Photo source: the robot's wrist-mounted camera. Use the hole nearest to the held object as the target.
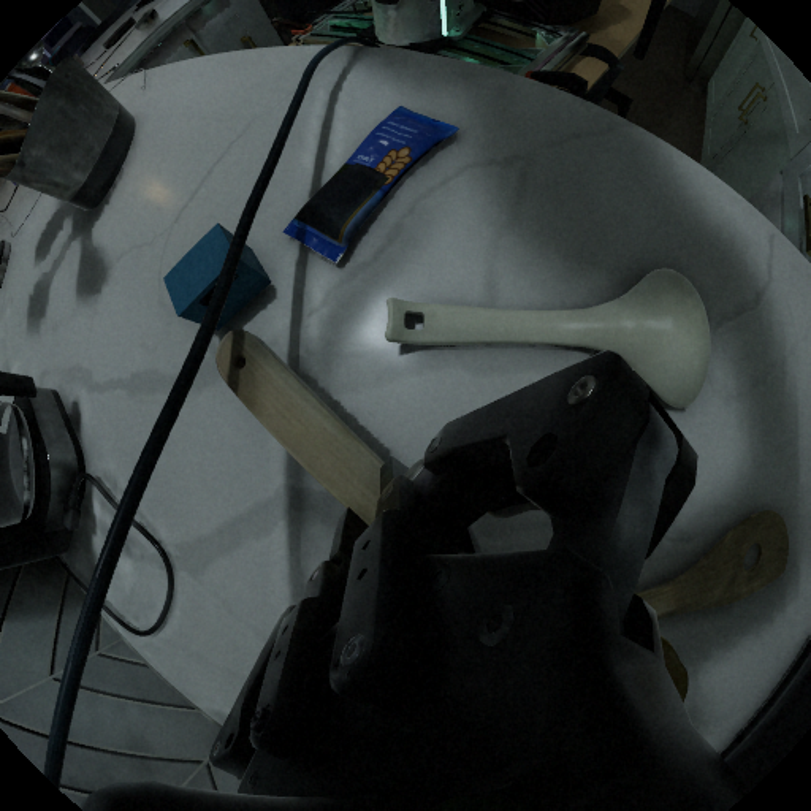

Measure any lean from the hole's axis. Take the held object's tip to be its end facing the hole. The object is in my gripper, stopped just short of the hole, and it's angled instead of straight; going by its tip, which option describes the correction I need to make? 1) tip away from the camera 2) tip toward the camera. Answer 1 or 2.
2

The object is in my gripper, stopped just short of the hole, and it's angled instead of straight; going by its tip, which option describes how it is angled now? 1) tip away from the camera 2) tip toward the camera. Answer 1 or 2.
1

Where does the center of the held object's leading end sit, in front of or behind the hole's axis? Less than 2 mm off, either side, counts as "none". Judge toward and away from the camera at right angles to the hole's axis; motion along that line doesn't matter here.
in front

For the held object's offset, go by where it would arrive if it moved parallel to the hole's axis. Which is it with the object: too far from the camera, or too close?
Too close to the camera, 7.5 mm.

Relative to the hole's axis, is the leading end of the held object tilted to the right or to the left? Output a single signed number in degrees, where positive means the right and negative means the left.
-10

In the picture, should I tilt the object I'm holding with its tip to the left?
No
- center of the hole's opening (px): (218, 289)
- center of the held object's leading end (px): (226, 340)
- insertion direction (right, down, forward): [-0.57, -0.81, 0.13]
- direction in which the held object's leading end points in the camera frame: [-0.73, -0.64, 0.24]
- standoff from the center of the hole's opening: 39.6 mm
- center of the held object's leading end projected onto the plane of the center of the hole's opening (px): (201, 289)
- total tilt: 15 degrees
